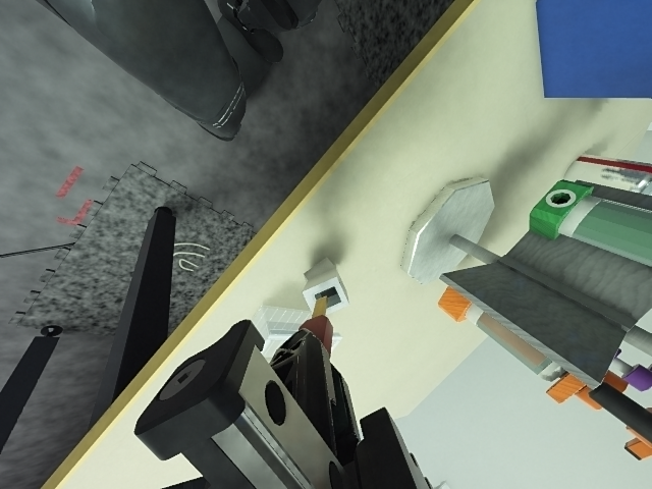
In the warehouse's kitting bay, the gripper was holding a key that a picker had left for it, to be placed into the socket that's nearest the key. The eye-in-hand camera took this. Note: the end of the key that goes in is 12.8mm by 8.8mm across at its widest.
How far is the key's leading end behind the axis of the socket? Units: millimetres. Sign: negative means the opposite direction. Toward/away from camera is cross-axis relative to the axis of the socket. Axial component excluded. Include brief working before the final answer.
Leading end at (322, 298), socket at (327, 298)
Gap along the axis ≈ 9.3 mm
Pushed straight in, it lands at (323, 294)
Its miss has a component of 2.9 px toward the viewer
Scale that way ≈ 1.23 px/mm
Offset = 2.9 / 1.23 = 2.4 mm
So: -2.4
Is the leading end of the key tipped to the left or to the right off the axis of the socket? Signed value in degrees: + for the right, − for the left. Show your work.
Leading end at (322, 298)
30 mm back along its center line: (316, 324)
If it were straight, that would be at (319, 312)
The difference has a component of 1.5 px to the left
At about 1.61 px/mm, that's 1.5 / 1.61 = 0.9 mm
Its tail end leans asin(0.9 / 30) = 2° that way, so its leading end points to the right
So: 2
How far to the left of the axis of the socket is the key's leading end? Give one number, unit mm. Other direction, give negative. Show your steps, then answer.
Leading end at (322, 298), socket at (327, 298)
Gap along the axis ≈ 9.3 mm
Pushed straight in, it lands at (323, 294)
Its miss has a component of 5.3 px to the left
Scale that way ≈ 1.25 px/mm
Offset = 5.3 / 1.25 = 4.2 mm
So: 4.2
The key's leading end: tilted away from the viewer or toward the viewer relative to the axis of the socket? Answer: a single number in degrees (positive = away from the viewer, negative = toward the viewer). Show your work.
If it were straight, the key would be seen about 17° from end-on
It's seen about 32° from end-on
Its tail end leans 32 - 17 = 15° away from the viewer, so its leading end points toward the viewer
So: -15
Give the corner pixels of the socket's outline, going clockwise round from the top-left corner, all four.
(313, 295), (334, 285), (341, 301), (321, 310)
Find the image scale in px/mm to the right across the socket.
1.3
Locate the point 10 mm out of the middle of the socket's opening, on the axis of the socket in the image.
(327, 302)
